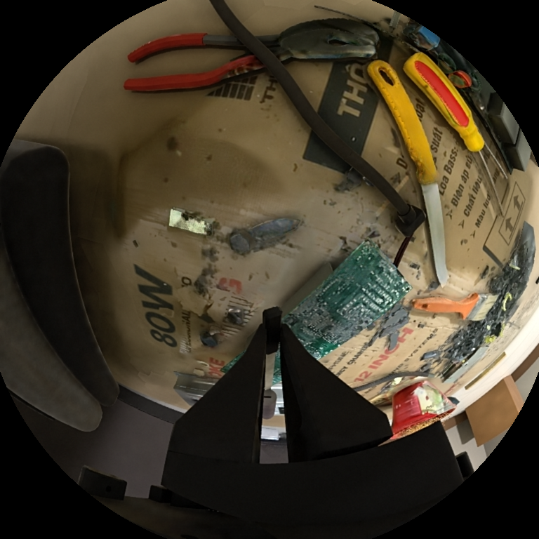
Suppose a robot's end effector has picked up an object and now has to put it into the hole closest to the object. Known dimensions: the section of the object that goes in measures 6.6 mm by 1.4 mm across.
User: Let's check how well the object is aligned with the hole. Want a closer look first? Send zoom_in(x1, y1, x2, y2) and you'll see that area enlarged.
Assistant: zoom_in(210, 350, 310, 450)
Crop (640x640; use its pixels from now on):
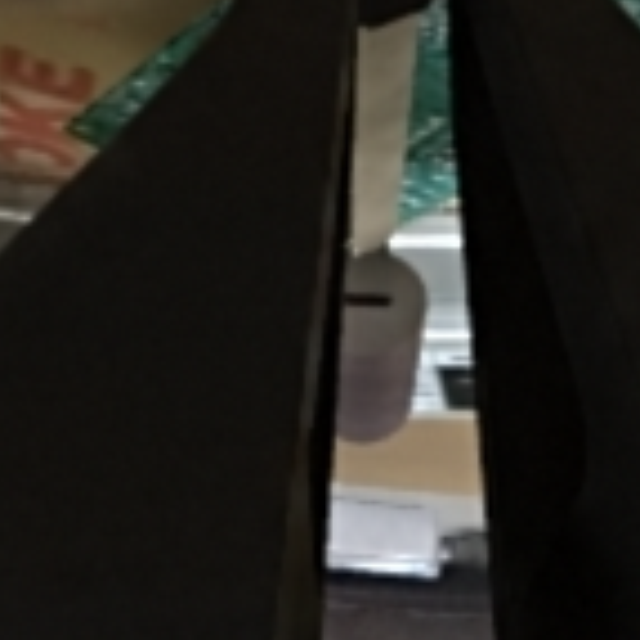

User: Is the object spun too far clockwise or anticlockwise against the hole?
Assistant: anticlockwise

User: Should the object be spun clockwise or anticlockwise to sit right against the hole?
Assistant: clockwise

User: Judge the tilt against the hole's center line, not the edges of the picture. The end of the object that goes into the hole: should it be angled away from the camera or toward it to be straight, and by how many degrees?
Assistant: Toward the camera, 5°

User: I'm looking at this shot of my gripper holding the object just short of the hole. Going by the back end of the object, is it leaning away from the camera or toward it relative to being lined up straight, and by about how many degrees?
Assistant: Toward the camera, 5°

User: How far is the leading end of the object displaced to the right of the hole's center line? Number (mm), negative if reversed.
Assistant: 1

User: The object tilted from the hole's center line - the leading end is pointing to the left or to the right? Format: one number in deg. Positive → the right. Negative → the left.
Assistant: 0

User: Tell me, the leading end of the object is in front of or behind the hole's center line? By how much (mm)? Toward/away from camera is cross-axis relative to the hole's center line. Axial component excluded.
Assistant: Behind, 7 mm

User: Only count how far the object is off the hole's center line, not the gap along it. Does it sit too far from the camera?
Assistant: Yes.
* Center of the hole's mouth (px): [366, 300]
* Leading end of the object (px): [372, 248]
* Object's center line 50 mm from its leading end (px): [380, 106]
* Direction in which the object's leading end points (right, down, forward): [-0.02, 0.80, 0.60]
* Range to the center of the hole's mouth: 19.3 cm
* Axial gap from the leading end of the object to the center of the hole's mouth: 3 mm
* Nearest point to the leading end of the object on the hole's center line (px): [366, 293]
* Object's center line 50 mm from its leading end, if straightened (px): [380, 72]
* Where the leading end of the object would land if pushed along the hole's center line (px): [372, 256]
